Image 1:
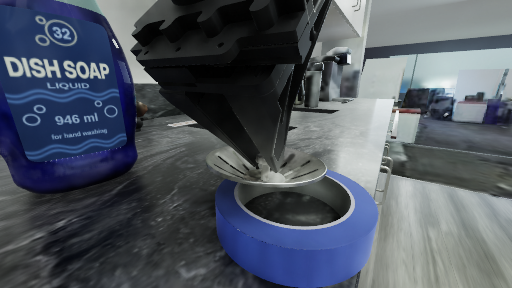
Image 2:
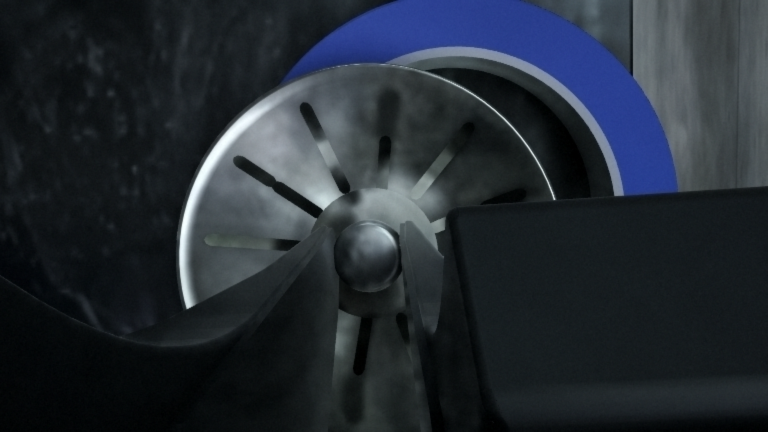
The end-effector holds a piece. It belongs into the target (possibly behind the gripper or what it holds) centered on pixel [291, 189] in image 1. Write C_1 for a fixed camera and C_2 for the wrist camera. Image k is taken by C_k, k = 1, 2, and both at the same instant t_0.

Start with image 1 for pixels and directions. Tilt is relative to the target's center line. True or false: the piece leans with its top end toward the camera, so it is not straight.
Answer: False
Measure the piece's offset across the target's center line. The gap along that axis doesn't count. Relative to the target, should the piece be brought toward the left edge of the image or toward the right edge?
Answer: It should be brought toward the right edge.
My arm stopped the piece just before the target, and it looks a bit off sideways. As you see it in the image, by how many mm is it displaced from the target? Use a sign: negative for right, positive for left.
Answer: +20 mm
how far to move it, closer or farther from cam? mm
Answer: closer, 3 mm
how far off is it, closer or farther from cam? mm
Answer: farther, 3 mm
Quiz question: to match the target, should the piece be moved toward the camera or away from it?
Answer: Toward it
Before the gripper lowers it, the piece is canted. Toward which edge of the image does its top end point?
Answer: Right
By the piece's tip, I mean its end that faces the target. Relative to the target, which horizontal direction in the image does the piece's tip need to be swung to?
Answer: Right
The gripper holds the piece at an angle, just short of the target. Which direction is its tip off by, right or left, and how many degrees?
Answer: Left, 3 degrees
